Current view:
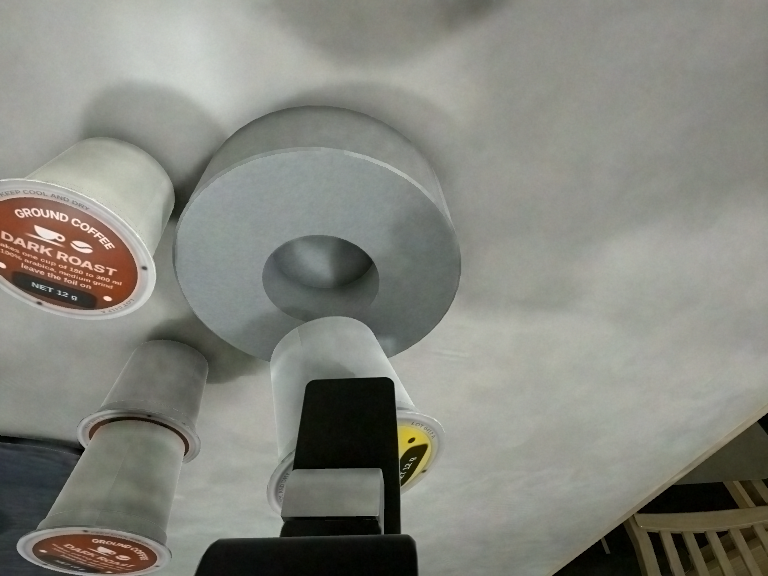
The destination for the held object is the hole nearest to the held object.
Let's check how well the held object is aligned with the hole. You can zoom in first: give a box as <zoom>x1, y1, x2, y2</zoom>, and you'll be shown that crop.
<zoom>160, 170, 430, 440</zoom>
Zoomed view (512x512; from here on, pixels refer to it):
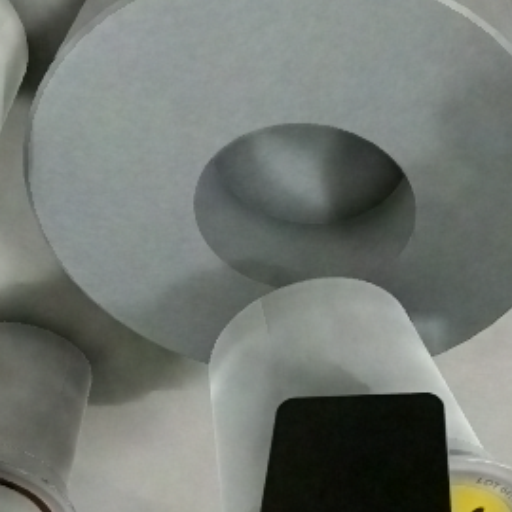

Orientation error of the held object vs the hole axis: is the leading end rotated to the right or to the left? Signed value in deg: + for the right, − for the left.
-15.6

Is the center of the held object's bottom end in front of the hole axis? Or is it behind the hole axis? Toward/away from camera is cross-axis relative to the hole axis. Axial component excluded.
behind

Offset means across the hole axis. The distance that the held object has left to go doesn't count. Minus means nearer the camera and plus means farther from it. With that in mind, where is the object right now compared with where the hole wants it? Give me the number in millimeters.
+17 mm

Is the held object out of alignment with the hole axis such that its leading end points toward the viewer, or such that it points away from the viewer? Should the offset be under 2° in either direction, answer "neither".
away

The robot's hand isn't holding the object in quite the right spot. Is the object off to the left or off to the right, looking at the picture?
It's off to the right.

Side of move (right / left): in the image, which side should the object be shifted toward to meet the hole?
Left

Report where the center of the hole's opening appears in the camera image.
[306, 214]

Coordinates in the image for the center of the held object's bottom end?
[311, 350]

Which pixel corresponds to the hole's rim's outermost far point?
[301, 291]

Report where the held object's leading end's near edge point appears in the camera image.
[315, 274]

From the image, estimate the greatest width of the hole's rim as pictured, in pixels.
222

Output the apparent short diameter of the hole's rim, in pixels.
167

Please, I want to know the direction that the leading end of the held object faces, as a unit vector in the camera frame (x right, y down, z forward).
[-0.33, -0.61, 0.72]

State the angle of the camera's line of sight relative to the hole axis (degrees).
40.7

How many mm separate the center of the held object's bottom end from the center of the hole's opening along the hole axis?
18 mm

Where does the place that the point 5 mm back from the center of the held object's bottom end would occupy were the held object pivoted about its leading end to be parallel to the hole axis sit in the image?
[310, 372]

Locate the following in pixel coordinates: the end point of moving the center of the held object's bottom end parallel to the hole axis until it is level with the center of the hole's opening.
[315, 281]
